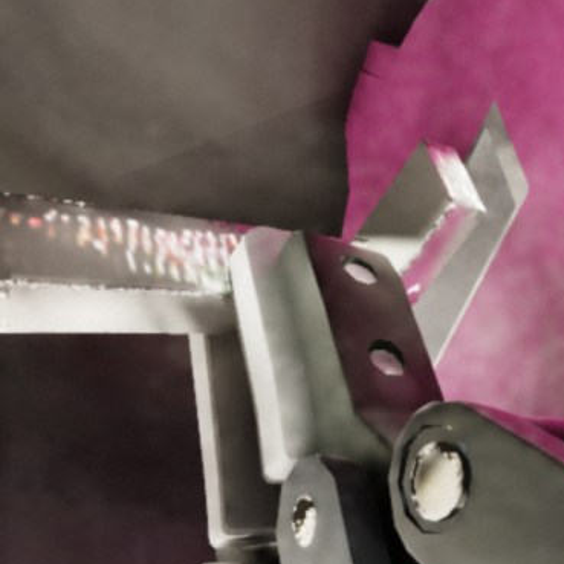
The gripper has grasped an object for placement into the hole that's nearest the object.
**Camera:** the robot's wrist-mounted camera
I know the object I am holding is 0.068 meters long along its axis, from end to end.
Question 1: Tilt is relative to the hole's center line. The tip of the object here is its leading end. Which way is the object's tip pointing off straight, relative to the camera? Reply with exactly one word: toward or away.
away

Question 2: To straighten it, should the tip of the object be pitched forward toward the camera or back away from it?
The tip should be pitched forward toward the camera.

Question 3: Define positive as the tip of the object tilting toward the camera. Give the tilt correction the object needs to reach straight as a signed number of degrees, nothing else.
20
